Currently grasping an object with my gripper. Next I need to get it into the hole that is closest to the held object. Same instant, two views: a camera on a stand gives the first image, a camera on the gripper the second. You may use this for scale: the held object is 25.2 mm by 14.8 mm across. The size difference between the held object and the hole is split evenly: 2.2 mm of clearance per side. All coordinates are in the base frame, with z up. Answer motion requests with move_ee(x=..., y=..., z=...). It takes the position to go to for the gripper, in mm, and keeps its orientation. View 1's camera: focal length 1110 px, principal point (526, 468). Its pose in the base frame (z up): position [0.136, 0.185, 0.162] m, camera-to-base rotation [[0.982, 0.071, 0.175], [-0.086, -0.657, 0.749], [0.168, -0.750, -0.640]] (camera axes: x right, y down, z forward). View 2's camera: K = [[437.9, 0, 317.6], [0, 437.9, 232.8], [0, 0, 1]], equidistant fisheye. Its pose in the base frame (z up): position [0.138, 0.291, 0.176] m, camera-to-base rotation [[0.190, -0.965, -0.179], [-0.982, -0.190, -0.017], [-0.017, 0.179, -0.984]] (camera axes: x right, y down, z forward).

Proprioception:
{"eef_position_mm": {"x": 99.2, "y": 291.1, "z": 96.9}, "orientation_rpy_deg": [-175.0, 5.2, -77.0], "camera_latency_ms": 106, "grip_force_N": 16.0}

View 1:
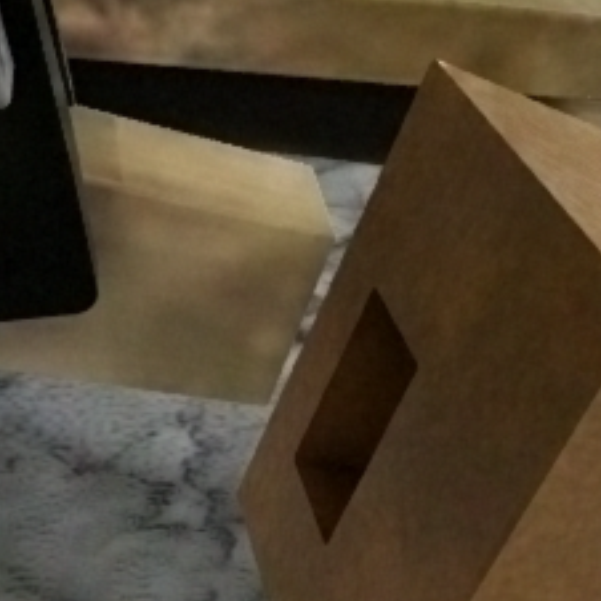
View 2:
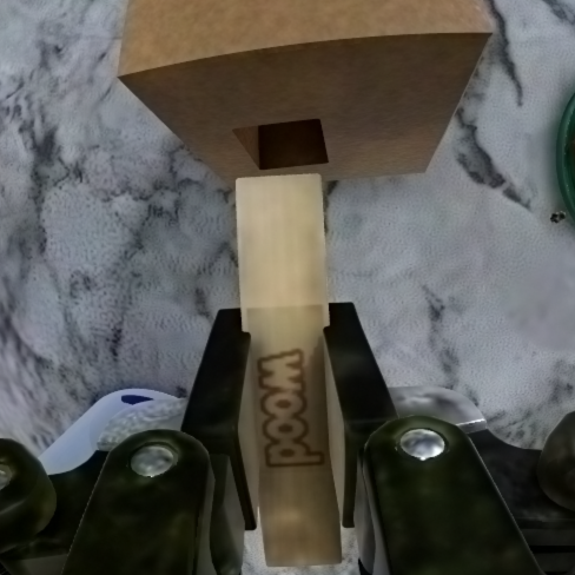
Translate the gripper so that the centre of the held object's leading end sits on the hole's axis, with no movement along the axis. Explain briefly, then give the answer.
Now at {"x": 99.2, "y": 291.1, "z": 96.9}
Move by {"x": -5.4, "y": -1.3, "z": -15.2}
x: 99.2 - 5.4 = 93.8
y: 291.1 - 1.3 = 289.8
z: 96.9 - 15.2 = 81.7
Final answer: move_ee(x=93.8, y=289.8, z=81.7)
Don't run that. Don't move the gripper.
move_ee(x=99.2, y=291.1, z=96.9)
